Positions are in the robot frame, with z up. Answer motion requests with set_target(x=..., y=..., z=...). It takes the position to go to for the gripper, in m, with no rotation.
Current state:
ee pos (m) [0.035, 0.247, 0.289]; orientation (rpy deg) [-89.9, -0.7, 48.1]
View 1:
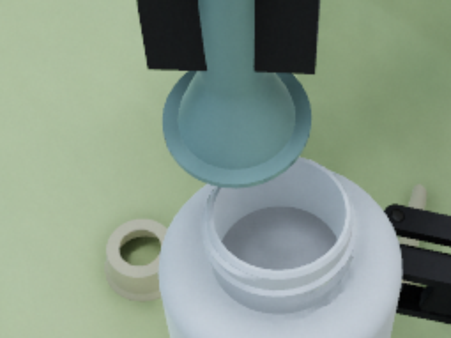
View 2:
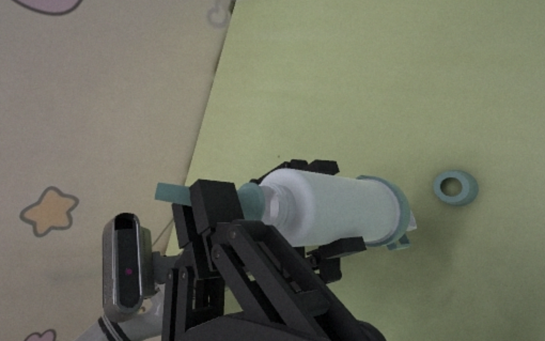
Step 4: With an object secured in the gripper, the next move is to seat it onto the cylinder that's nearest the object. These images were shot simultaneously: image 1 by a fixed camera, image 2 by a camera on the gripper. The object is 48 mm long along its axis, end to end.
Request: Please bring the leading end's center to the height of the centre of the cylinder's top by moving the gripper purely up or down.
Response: set_target(x=0.035, y=0.247, z=0.272)
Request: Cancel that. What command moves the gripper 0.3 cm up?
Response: set_target(x=0.035, y=0.247, z=0.292)
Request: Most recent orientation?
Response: [-89.9, -0.7, 48.1]
